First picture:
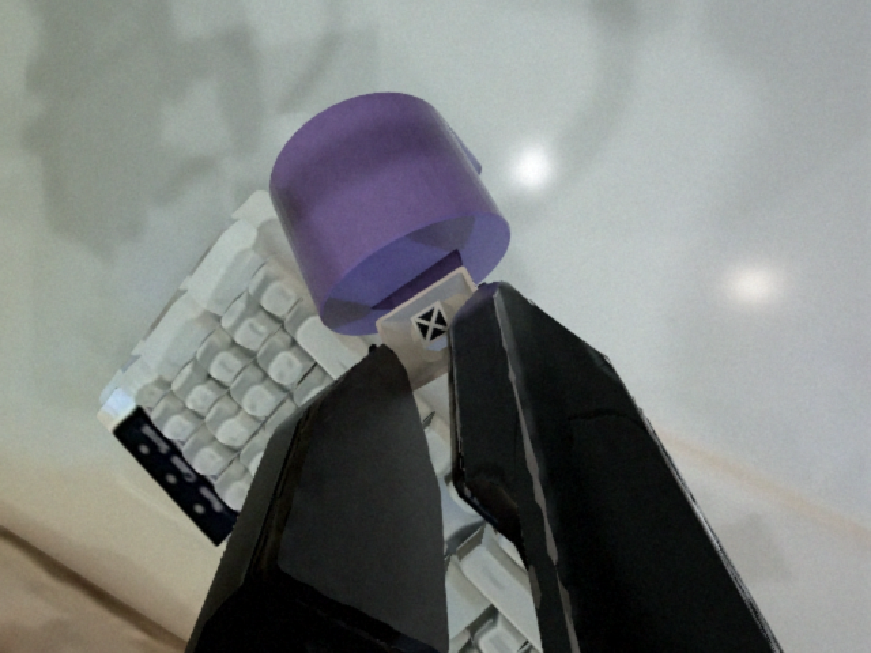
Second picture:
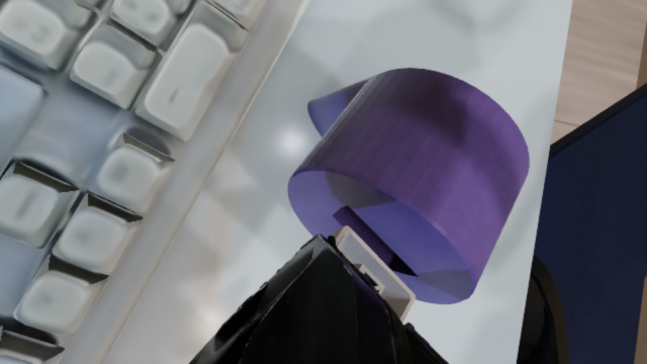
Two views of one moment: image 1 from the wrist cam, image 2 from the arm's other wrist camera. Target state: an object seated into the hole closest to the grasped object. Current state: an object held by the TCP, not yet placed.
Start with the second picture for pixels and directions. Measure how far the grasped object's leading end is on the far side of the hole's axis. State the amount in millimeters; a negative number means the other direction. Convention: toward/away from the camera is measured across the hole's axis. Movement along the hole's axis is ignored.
-2.2
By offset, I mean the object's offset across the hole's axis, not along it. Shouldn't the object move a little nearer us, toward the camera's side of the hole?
No
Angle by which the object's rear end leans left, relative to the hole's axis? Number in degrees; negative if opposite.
0
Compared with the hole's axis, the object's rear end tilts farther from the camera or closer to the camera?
Closer
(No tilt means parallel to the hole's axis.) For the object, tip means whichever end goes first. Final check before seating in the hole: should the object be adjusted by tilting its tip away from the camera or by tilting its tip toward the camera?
It should be adjusted by tilting its tip 3° toward the camera.
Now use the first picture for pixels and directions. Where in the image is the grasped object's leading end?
(426, 298)
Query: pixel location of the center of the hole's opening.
(420, 284)
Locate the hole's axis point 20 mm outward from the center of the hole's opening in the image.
(459, 360)
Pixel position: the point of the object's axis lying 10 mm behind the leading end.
(444, 337)
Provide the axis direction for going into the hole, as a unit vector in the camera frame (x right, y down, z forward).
[-0.43, -0.85, 0.29]
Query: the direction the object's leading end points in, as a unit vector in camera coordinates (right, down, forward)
[-0.40, -0.86, 0.32]
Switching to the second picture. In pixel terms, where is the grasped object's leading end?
(370, 261)
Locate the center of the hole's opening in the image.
(371, 242)
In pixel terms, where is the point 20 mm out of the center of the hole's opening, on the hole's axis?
(324, 318)
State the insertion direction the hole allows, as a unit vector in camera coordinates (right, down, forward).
[0.54, -0.72, 0.43]
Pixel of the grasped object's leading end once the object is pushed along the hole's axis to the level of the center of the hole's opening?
(381, 244)
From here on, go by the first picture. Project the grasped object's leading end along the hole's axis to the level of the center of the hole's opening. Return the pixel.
(416, 280)
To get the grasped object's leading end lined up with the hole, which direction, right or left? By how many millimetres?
Right, 0.4 mm
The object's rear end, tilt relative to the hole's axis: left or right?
Left
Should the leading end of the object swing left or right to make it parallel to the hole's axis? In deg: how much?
Left, 2 degrees
